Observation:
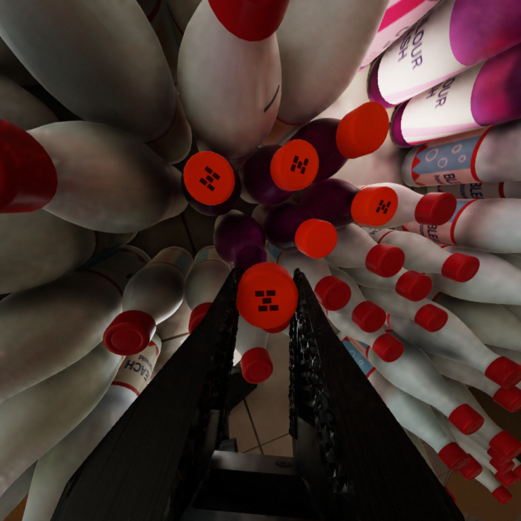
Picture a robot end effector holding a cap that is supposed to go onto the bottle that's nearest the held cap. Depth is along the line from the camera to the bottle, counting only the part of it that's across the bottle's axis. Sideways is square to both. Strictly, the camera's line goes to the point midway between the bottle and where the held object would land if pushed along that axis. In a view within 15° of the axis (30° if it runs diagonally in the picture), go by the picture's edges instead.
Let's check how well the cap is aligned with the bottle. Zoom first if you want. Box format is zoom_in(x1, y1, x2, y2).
zoom_in(210, 220, 330, 340)
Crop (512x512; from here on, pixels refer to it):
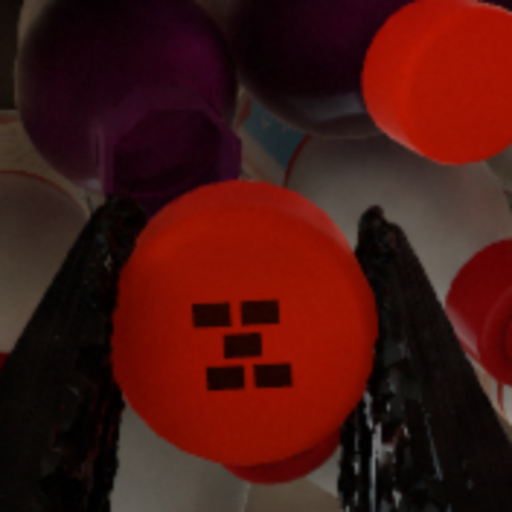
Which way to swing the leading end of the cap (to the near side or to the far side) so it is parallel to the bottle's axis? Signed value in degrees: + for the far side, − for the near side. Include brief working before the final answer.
Leading end at [241, 298]
10 mm back along its center line: [242, 325]
If it were straight, that would be at [263, 338]
The difference has a component of 19.7 px to the near side
At about 7.47 px/mm, that's 19.7 / 7.47 = 2.6 mm
Its tail end leans asin(2.6 / 10) = 15° that way, so its leading end points to the far side
Answer: -15
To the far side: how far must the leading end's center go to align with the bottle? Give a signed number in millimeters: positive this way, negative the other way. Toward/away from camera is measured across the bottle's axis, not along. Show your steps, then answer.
Leading end at [241, 298], bottle at [174, 168]
Gap along the axis ≈ 38.0 mm
Pushed straight on, it lands at [184, 195]
Its miss has a component of 28.6 px to the far side
Scale that way ≈ 5.47 px/mm
Offset = 28.6 / 5.47 = 5.2 mm
Answer: -5.2
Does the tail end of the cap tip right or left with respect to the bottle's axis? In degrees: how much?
left, 8°
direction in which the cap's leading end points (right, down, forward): [0.02, -0.15, 0.99]
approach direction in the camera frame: [-0.22, -0.31, 0.92]
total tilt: 17°
